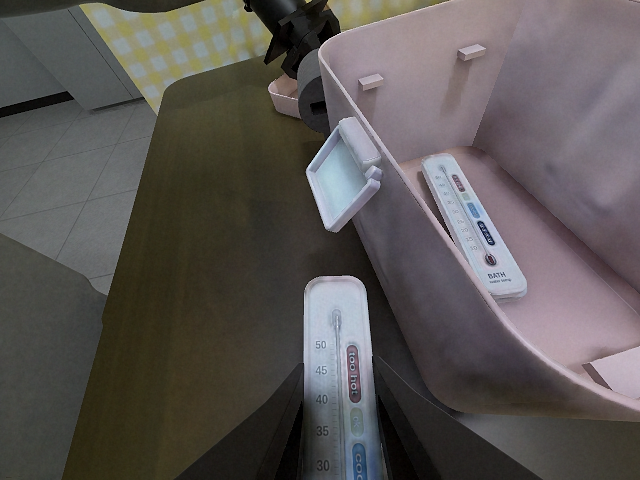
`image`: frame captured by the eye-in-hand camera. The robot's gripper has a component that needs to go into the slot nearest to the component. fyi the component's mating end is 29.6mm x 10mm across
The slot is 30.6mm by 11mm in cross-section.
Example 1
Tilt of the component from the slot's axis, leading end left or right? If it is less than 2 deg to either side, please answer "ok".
Right
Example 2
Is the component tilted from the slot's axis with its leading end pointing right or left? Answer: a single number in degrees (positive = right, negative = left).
+4
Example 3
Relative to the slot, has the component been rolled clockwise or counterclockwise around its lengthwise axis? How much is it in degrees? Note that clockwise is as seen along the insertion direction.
Clockwise, 6 deg
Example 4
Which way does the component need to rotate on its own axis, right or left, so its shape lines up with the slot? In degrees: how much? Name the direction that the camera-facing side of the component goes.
Left, 6 deg
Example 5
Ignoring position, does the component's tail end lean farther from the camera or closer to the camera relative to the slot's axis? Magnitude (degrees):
Farther, 10 deg
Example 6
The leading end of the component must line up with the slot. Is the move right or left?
Right
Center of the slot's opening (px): (328, 106)
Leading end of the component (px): (334, 278)
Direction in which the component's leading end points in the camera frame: [-0.02, -0.91, 0.42]
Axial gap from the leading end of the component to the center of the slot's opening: 163 mm
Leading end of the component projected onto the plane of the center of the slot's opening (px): (314, 108)
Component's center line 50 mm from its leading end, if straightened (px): (347, 393)
